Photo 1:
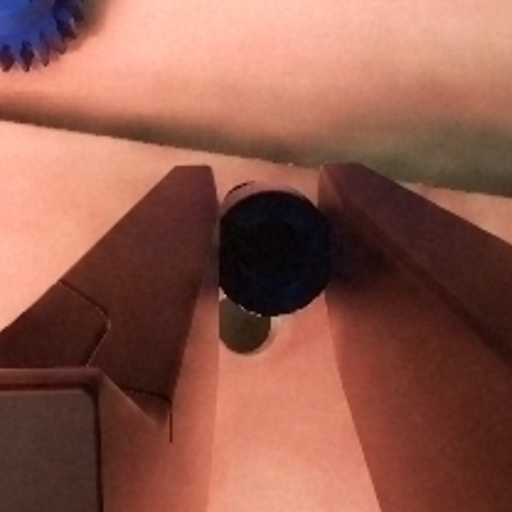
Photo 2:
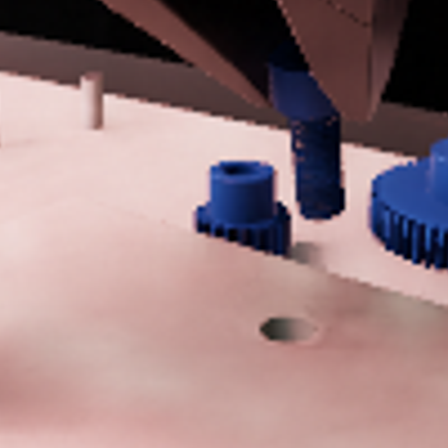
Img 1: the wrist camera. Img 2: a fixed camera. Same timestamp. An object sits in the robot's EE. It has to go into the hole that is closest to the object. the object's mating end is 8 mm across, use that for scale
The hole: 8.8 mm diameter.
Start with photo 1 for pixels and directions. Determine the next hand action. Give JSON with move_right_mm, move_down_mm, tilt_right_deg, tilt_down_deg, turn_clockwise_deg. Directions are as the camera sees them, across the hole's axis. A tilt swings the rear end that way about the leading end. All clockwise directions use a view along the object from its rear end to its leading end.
{"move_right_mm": 0.2, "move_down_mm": 12.6, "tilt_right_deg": -1, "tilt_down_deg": -15, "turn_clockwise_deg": 0}
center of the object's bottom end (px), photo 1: (251, 213)
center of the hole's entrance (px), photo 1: (247, 320)
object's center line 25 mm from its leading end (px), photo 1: (270, 248)
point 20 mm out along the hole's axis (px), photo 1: (256, 316)
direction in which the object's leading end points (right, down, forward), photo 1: [-0.02, 0.04, 1.00]
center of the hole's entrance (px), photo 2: (288, 328)
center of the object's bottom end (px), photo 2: (321, 207)
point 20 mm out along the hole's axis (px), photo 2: (288, 212)
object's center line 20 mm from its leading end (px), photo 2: (312, 100)
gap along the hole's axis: 16.5 mm
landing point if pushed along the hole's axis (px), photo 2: (319, 297)
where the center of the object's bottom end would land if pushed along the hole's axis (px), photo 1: (244, 227)

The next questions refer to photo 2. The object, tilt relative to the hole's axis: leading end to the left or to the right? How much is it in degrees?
right, 6 deg

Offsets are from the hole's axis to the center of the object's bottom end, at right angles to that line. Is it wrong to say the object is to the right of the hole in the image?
No

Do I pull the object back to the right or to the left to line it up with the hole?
left
